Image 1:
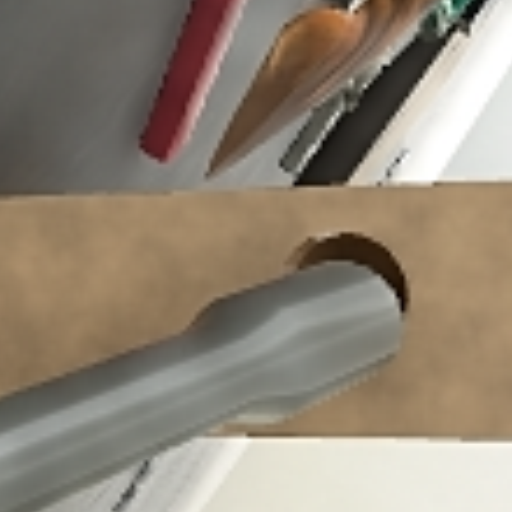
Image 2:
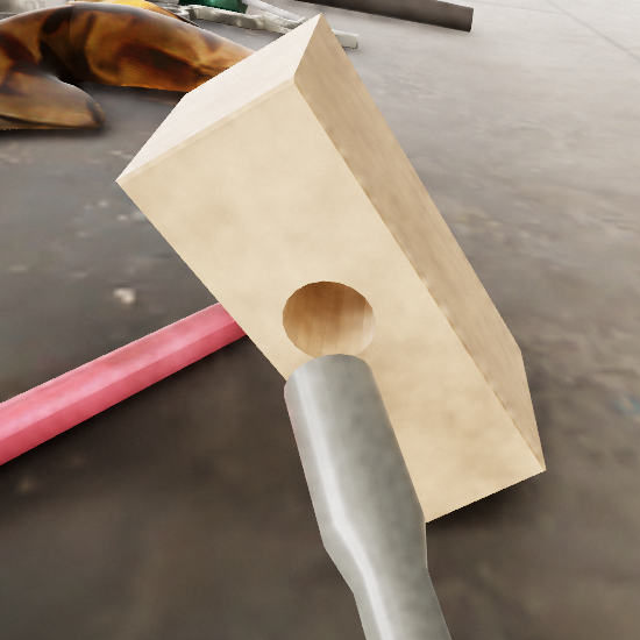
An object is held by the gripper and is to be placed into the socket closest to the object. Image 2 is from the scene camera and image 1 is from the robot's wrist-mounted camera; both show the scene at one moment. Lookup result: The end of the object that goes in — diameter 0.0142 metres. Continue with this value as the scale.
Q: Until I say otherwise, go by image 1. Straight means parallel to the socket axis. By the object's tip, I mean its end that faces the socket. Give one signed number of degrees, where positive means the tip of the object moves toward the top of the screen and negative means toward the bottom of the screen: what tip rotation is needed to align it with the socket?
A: -7

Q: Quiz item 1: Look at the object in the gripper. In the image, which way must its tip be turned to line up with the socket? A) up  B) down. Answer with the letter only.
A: B

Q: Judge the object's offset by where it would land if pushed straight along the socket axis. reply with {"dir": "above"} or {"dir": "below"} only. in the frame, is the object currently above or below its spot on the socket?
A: {"dir": "below"}

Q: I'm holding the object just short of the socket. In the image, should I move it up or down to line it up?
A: up

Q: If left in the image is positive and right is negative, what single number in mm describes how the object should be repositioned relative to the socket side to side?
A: +0.7 mm

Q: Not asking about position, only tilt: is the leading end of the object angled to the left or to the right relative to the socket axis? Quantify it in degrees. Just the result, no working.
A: Right, 20°

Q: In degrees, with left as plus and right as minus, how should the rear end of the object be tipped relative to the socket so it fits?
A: -20°
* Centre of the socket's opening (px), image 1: (342, 293)
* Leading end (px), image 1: (344, 318)
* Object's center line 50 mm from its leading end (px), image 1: (152, 398)
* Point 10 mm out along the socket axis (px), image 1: (340, 294)
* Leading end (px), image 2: (329, 385)
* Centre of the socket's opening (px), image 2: (329, 322)
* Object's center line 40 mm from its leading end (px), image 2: (399, 608)
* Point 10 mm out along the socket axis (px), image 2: (325, 351)
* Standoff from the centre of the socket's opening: 23.2 mm
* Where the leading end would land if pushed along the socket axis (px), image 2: (339, 313)
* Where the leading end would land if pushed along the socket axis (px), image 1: (349, 312)
